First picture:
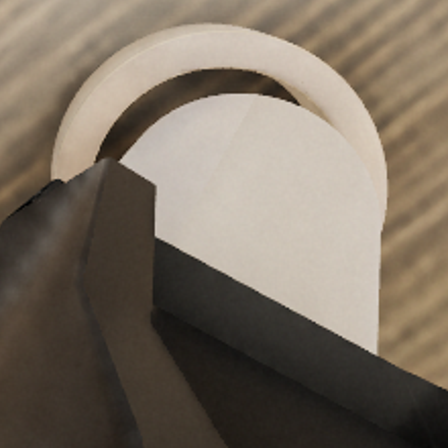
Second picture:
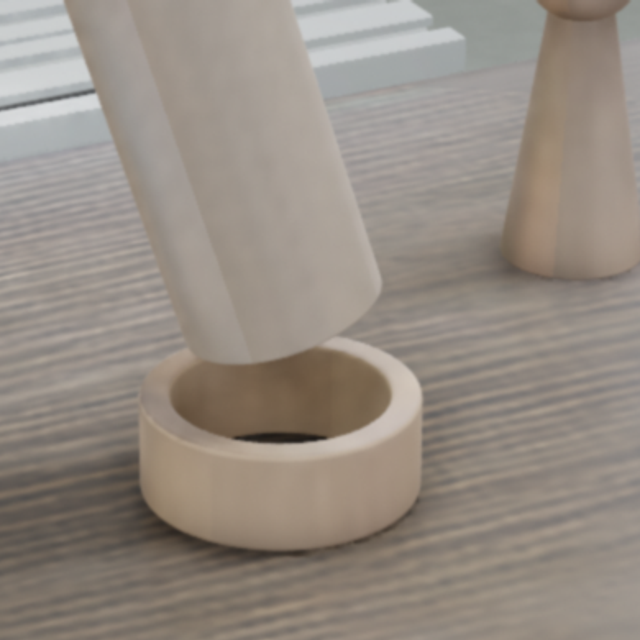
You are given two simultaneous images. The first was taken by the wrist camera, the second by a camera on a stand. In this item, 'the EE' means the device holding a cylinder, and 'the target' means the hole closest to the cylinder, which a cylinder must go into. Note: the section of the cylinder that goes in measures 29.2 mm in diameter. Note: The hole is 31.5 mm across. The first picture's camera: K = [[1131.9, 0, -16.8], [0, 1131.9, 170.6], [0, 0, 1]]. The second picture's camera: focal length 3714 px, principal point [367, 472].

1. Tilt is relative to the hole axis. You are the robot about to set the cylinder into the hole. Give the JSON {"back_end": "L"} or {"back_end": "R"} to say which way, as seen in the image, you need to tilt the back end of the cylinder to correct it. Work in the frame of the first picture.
{"back_end": "R"}
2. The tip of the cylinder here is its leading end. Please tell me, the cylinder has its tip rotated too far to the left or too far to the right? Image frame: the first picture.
Too far to the right.
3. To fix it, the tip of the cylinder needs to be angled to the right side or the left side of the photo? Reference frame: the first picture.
It needs to be angled to the left side.
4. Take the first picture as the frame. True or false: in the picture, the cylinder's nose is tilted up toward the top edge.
True
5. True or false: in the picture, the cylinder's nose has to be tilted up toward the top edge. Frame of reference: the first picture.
False
